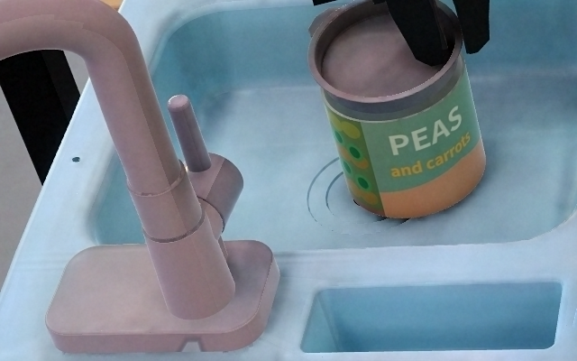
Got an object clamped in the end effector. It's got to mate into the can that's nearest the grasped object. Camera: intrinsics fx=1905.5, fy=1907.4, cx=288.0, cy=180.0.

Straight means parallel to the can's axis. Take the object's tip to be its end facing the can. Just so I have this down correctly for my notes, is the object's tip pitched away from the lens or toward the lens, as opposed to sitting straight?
Away
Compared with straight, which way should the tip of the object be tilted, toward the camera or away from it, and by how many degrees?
Toward the camera, 7°
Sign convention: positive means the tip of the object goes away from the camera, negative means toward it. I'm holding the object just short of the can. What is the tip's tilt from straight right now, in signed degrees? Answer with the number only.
7
